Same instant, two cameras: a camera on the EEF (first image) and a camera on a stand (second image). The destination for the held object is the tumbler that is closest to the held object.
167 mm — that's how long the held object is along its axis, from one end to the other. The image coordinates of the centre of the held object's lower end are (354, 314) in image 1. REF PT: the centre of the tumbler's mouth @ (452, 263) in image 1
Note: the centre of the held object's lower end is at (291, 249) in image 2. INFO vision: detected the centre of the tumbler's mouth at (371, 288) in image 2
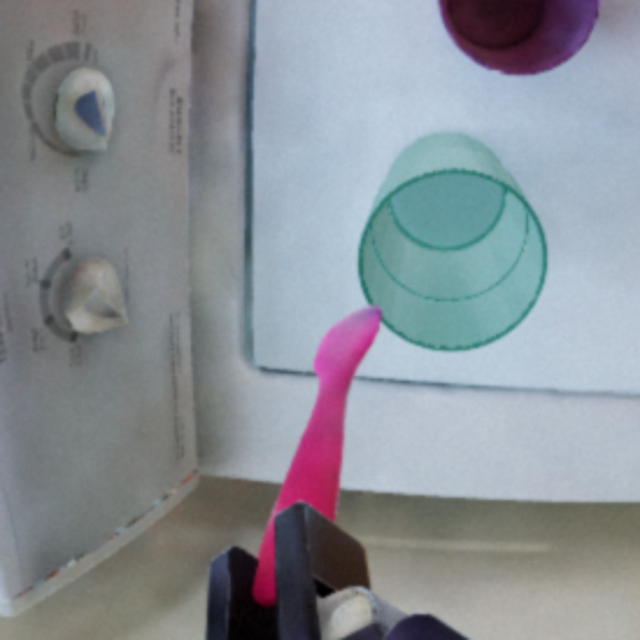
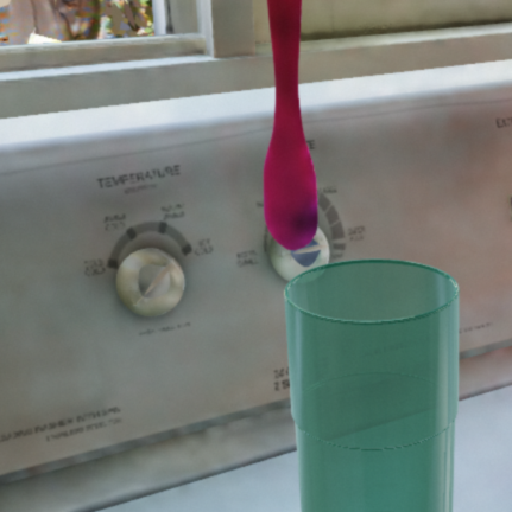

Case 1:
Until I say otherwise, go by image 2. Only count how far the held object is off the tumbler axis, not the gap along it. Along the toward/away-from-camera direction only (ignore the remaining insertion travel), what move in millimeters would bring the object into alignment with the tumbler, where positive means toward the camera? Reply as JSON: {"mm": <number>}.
{"mm": 25}

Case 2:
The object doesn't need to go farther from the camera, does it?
No, it doesn't.

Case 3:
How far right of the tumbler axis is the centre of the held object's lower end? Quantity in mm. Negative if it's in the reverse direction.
-35

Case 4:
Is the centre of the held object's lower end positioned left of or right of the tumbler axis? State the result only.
left

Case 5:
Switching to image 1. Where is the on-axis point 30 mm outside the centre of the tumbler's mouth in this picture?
(454, 287)

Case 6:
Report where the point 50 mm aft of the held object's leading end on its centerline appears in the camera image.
(340, 365)

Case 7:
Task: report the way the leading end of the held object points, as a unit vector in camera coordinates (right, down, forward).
[0.00, -0.21, 0.98]

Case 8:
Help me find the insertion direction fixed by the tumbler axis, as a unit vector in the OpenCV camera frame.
[0.01, -0.22, 0.98]

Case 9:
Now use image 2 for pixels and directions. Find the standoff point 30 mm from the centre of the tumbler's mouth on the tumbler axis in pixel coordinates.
(370, 224)

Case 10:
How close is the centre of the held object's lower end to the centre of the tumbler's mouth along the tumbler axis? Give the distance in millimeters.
11 mm

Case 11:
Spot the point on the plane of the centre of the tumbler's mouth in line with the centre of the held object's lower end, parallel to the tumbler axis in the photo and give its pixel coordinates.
(292, 272)

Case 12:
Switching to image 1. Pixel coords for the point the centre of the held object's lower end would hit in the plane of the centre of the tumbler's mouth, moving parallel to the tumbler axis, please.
(357, 304)
